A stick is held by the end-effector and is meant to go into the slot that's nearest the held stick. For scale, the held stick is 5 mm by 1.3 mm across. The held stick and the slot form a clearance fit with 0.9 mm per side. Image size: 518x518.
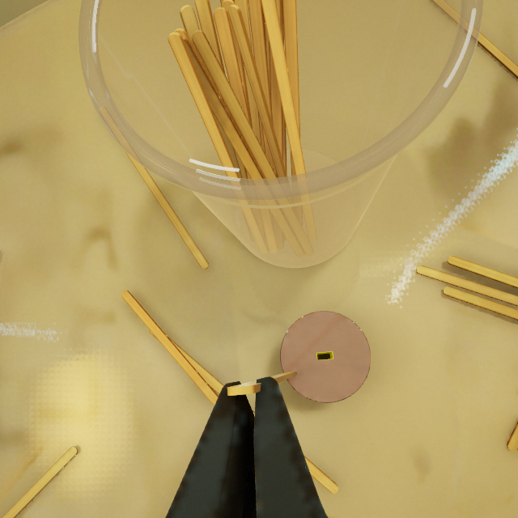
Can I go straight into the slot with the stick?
Not yet. Move the stick 15.0 mm to the right and 7.6 mm toward the top of the picture. Then slide it straight in.
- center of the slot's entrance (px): (324, 355)
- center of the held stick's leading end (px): (291, 373)
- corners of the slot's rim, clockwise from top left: (316, 353), (332, 351), (332, 358), (317, 360)
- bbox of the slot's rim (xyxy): [316, 351, 332, 360]
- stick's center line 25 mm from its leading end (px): (287, 374)
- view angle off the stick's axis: 4 degrees
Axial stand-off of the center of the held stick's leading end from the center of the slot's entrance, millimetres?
Can't tell exactly from nearly end-on: about 0 to 16 mm. A look from the side would settle it.
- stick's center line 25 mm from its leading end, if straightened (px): (288, 374)
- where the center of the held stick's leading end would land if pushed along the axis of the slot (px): (291, 373)
